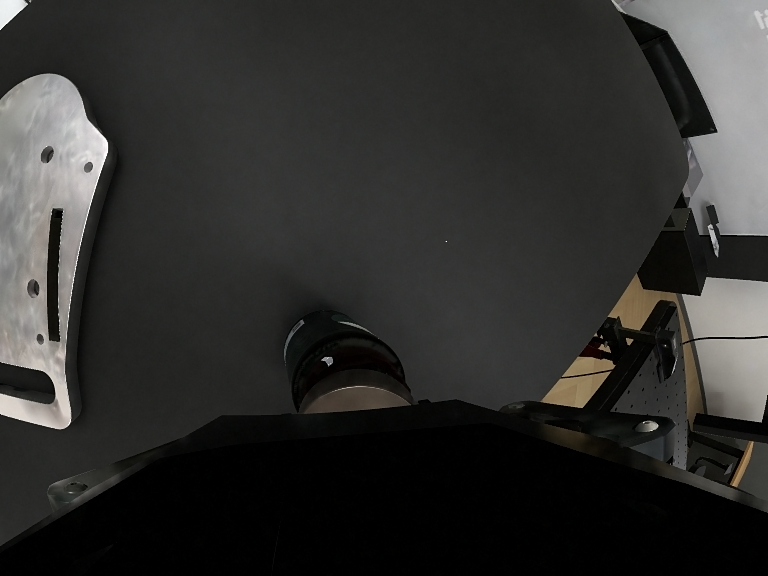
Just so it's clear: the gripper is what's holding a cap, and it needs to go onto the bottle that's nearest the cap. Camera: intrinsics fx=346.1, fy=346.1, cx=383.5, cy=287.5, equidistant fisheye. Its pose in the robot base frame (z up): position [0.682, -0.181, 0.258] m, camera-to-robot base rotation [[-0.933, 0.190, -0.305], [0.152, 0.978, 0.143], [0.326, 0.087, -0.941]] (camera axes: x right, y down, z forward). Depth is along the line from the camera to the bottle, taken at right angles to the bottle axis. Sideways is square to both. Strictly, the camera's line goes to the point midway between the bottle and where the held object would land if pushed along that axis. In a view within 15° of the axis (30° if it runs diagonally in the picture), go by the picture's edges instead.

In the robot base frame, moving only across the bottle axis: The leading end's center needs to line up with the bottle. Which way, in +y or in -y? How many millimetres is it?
1.5 mm -y

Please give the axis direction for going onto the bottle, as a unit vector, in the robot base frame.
[0.00, 0.00, -1.00]

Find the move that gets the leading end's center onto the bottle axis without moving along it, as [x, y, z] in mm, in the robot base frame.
[-5.6, -1.5, 0.0]

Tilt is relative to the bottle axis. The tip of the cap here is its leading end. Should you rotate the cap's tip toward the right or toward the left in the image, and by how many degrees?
Toward the left, 12.3°

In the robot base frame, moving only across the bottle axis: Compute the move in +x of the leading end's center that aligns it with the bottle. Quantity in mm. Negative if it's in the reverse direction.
-5.6

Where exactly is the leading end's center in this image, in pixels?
[358, 424]

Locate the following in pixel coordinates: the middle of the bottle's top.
[364, 410]

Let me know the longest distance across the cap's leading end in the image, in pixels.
121

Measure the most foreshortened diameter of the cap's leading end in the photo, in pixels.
102

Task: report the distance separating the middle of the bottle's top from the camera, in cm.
16.6 cm

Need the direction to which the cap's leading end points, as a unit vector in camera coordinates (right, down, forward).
[-0.11, -0.13, 0.99]

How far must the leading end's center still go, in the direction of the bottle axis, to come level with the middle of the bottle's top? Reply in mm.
7.9 mm

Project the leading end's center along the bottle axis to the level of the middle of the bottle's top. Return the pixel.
[354, 416]
